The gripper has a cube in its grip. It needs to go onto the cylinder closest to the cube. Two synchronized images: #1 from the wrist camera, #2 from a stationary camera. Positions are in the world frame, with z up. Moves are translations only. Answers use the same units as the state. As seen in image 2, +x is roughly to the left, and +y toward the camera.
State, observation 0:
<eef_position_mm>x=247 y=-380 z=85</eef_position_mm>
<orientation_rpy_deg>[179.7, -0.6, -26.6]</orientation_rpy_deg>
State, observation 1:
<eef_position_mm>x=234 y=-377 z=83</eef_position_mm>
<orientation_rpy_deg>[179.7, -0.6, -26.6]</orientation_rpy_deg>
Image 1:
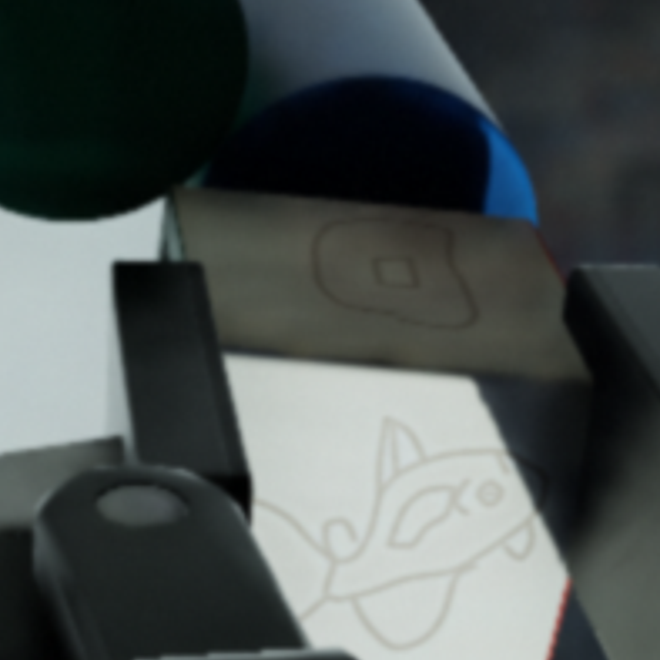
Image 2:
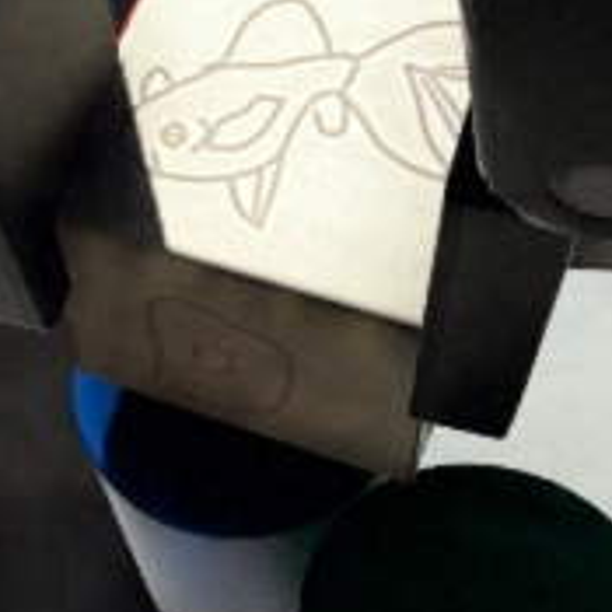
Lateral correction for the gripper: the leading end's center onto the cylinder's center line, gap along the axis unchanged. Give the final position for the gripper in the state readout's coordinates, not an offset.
x=241 y=-370 z=83
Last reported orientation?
[179.7, -0.6, -26.6]
